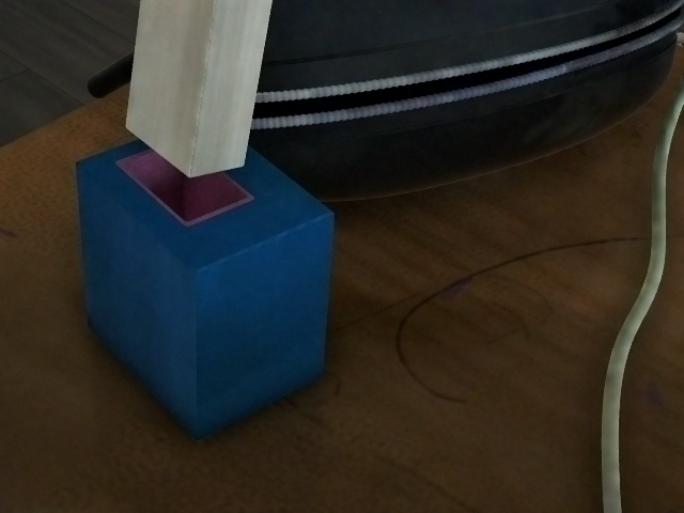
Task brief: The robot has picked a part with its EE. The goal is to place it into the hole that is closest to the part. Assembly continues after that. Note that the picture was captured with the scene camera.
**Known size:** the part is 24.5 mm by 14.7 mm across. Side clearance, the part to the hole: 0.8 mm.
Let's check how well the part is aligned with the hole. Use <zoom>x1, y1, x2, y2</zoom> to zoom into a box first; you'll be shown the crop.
<zoom>10, 0, 380, 370</zoom>
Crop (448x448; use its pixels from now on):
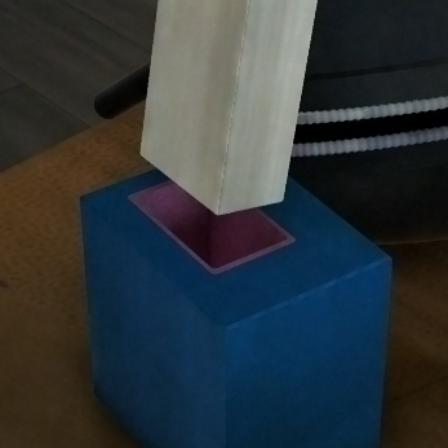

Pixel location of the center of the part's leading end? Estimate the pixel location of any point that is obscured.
[210, 178]

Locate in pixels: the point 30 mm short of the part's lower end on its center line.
[233, 21]

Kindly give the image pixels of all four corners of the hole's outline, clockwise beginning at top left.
[133, 198], [207, 170], [289, 238], [213, 269]

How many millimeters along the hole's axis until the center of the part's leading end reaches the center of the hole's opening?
8.6 mm

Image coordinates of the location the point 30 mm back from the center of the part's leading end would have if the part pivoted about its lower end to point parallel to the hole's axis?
[208, 29]

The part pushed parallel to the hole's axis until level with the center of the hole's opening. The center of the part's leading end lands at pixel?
[211, 217]

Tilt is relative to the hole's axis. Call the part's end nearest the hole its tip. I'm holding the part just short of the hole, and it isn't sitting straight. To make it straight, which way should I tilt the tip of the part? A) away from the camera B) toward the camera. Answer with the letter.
A

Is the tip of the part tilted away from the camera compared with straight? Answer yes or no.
no
